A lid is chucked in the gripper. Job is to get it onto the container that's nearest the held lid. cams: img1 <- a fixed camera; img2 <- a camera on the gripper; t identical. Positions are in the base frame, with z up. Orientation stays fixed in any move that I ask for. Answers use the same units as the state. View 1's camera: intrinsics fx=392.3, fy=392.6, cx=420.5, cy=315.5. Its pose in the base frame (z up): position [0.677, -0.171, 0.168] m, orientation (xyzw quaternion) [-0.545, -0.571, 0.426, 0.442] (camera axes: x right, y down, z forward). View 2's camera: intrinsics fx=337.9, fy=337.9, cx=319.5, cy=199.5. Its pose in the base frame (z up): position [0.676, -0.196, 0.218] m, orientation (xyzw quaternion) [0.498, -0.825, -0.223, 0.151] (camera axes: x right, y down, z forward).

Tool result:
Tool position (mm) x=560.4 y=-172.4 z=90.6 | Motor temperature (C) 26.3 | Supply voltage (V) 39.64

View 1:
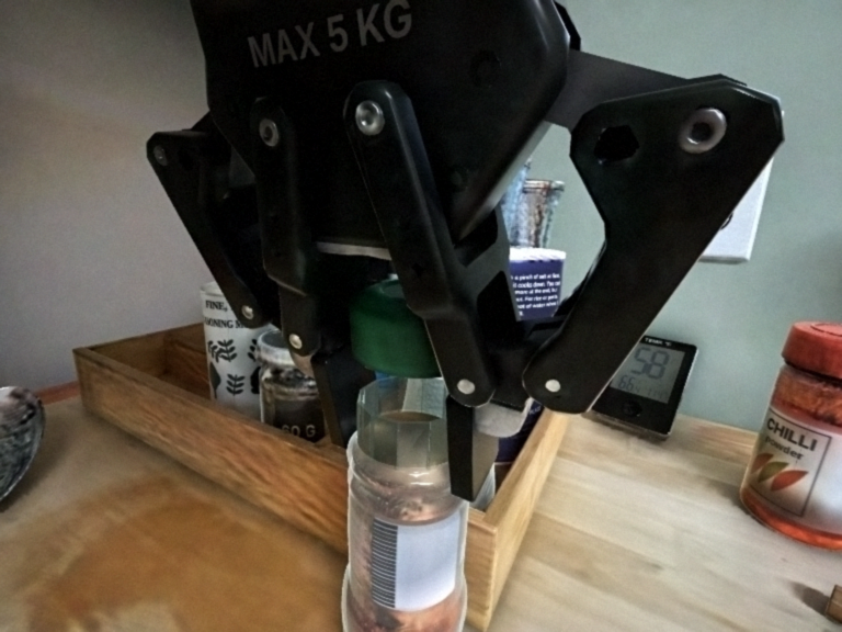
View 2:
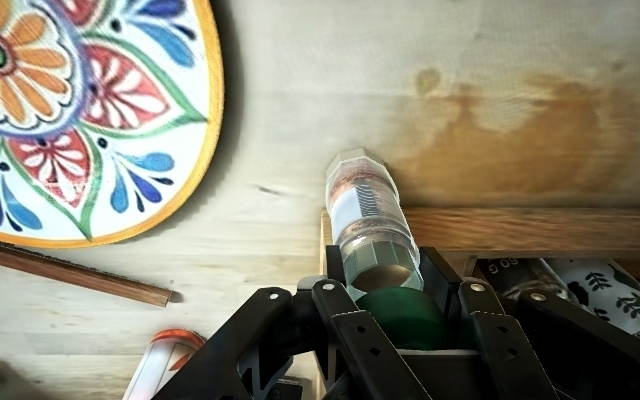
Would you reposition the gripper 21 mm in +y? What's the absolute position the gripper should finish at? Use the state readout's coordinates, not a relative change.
x=560.4 y=-151.4 z=90.6
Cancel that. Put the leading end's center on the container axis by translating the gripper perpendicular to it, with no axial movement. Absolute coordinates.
x=563.0 y=-173.1 z=90.6
